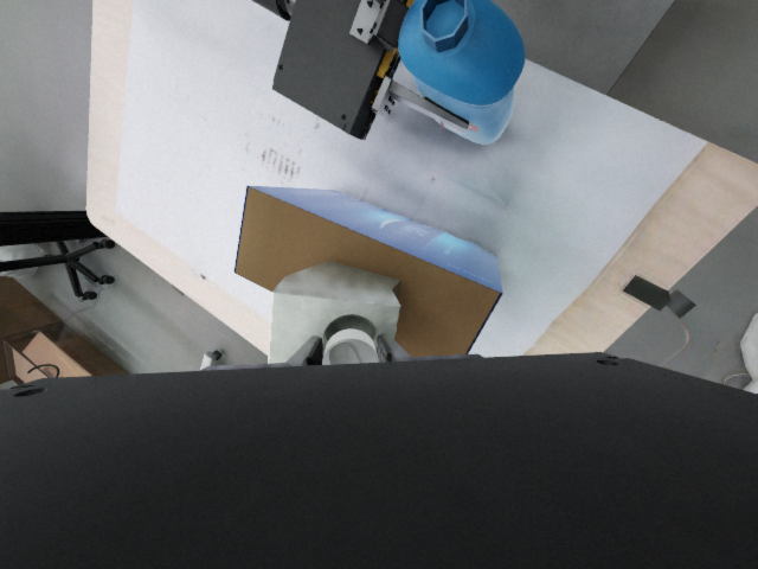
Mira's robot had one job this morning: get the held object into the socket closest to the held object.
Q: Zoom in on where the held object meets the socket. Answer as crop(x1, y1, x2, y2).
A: crop(270, 290, 390, 410)
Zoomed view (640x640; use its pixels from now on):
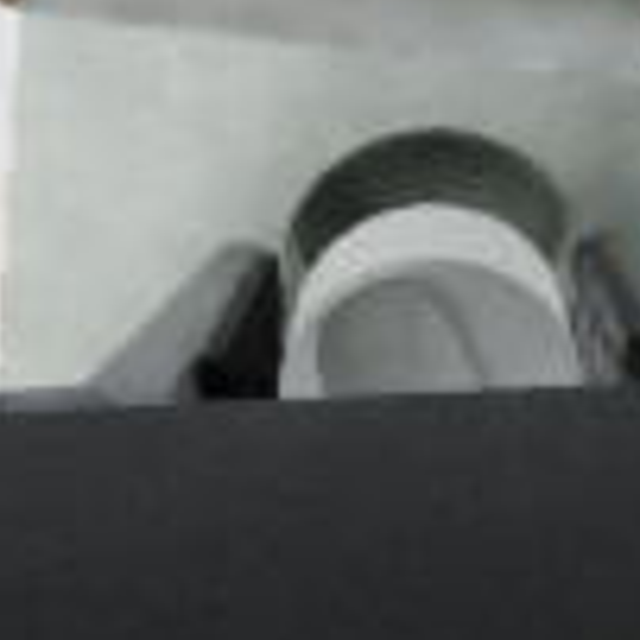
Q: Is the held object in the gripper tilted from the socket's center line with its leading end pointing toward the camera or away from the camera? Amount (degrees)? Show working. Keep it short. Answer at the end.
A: If it were straight, the held object would be seen about 29° from end-on
It's seen about 27° from end-on
Its tail end leans 29 - 27 = 2° toward the camera, so its leading end points away from the camera
So: away, 2°
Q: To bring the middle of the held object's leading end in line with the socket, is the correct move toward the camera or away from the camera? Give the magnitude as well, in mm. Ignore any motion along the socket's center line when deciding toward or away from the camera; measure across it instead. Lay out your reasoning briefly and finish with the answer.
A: Leading end at (430, 331), socket at (433, 268)
Gap along the axis ≈ 1.7 mm
Pushed straight in, it lands at (430, 324)
Its miss has a component of 55.4 px away from the camera
Scale that way ≈ 7.72 px/mm
Offset = 55.4 / 7.72 = 7.2 mm
So: toward, 7.2 mm
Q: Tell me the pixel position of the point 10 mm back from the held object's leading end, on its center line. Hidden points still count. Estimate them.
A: (430, 373)
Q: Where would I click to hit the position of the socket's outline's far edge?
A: (438, 401)
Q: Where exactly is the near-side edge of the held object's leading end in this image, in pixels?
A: (425, 205)
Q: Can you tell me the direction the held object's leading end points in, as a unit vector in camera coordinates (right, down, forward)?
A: [-0.10, -0.23, 0.97]
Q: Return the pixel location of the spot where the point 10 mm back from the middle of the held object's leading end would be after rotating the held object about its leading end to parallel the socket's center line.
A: (432, 376)
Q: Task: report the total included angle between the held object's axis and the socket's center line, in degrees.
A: 2°
